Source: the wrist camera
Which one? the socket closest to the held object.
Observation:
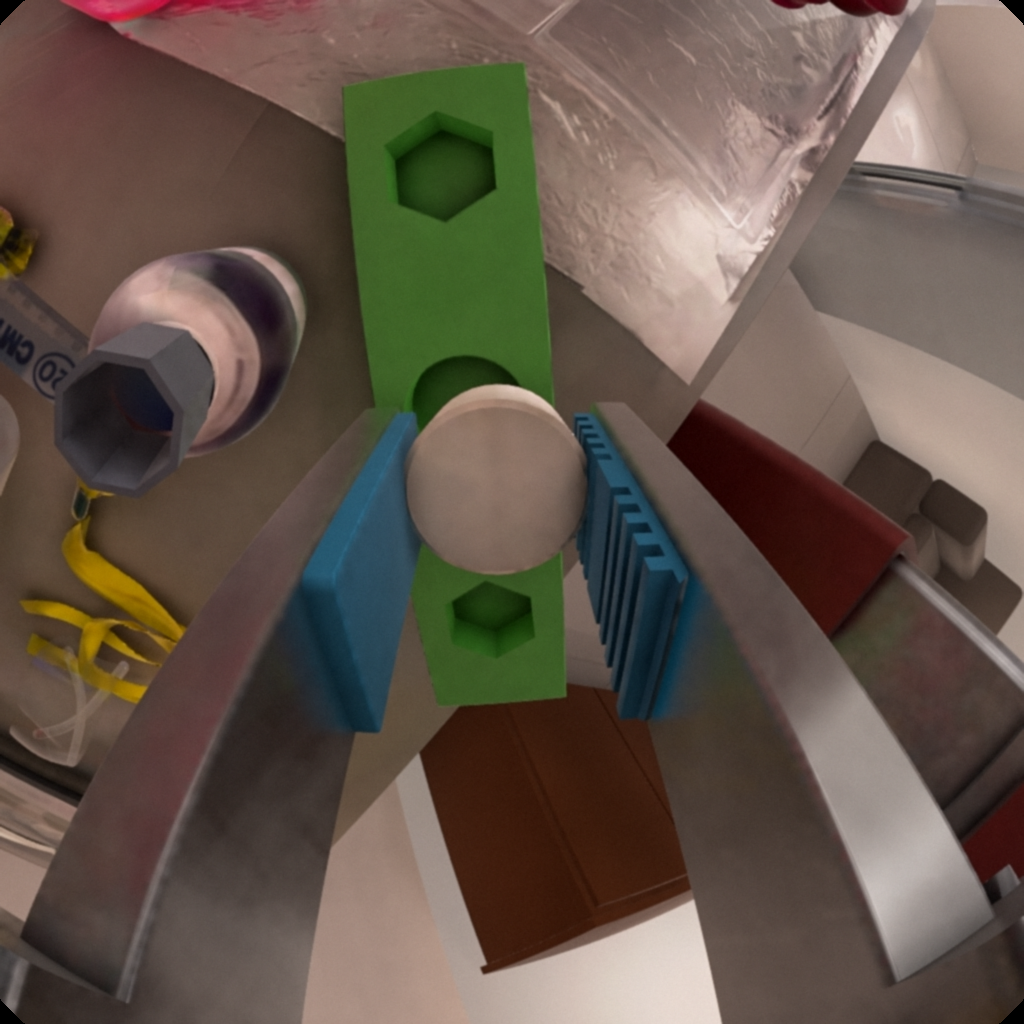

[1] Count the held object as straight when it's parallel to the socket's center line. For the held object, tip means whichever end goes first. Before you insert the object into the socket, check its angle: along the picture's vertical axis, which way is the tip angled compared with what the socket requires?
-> Down

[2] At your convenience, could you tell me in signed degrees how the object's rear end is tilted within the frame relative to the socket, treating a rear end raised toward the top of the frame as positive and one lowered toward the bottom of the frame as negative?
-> +4°

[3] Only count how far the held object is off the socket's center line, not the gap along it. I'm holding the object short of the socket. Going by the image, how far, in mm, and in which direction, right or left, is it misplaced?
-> 8 mm, right

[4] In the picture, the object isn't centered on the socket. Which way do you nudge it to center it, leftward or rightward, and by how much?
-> Leftward, 8 mm
